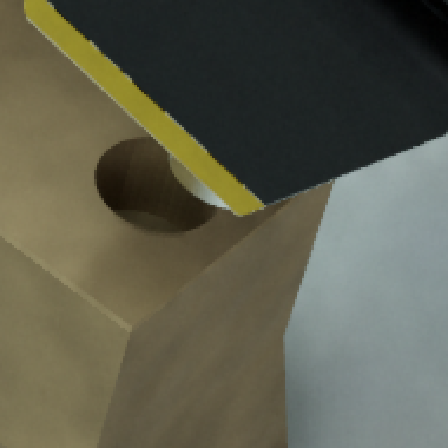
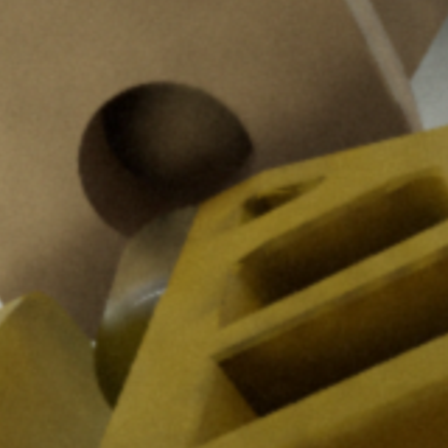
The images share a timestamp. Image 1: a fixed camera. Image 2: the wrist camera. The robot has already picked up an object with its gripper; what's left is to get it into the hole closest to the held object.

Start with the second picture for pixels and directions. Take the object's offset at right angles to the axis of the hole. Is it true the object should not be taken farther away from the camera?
Yes
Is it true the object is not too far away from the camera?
No
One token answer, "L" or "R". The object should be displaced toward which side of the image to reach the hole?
L
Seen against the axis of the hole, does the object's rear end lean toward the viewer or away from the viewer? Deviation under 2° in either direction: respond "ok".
ok
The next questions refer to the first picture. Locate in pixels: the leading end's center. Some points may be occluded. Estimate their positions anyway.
[227, 167]
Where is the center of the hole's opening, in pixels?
[158, 184]
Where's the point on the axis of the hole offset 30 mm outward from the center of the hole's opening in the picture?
[210, 7]
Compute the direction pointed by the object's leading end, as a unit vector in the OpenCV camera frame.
[-0.21, 0.67, 0.71]
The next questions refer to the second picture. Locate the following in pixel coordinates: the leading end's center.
[207, 285]
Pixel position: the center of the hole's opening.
[166, 167]
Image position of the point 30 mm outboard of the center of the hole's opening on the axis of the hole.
[113, 346]
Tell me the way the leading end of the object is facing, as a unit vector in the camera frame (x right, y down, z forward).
[0.11, -0.33, 0.94]
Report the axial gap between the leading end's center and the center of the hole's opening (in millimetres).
9.0 mm
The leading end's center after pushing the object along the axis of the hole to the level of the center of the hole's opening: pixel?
[215, 237]
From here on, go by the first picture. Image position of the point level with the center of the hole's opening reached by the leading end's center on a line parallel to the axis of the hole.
[212, 218]
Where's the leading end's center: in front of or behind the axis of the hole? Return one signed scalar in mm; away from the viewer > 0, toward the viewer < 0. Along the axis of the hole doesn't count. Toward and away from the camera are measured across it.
-2.8
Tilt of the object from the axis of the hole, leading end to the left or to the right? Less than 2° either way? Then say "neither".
neither
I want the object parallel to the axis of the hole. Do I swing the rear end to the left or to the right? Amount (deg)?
0°
